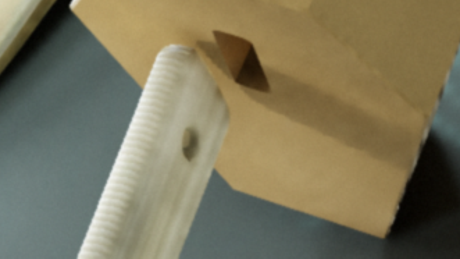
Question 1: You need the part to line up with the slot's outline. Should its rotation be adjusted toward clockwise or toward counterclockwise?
It should be adjusted toward clockwise.
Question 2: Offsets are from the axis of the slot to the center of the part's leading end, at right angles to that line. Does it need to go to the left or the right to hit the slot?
right
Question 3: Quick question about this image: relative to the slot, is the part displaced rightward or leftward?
It's displaced leftward.
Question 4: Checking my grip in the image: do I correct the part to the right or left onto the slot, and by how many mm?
Right, 6.6 mm
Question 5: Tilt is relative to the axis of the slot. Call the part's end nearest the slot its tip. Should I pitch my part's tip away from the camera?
No.
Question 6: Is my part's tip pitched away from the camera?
Yes.
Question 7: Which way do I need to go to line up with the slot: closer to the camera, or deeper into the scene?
Closer to the camera.
